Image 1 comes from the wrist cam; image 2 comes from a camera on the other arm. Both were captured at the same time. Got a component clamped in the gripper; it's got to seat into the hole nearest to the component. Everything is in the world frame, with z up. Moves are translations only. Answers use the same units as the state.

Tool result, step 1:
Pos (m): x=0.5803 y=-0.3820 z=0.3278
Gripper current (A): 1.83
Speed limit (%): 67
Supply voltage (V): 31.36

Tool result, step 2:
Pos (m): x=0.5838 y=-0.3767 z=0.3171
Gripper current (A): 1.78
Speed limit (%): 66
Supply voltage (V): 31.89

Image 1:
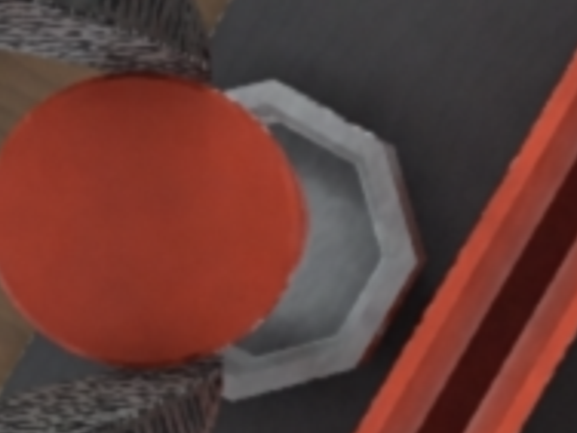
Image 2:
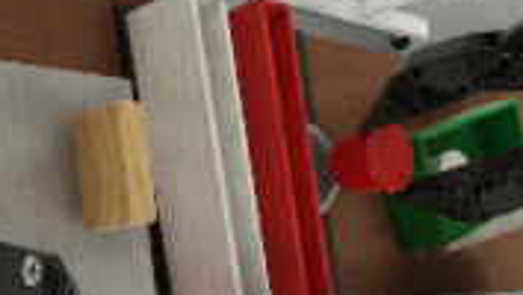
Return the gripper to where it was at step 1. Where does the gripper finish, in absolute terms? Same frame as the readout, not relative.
x=0.5803 y=-0.3820 z=0.3278
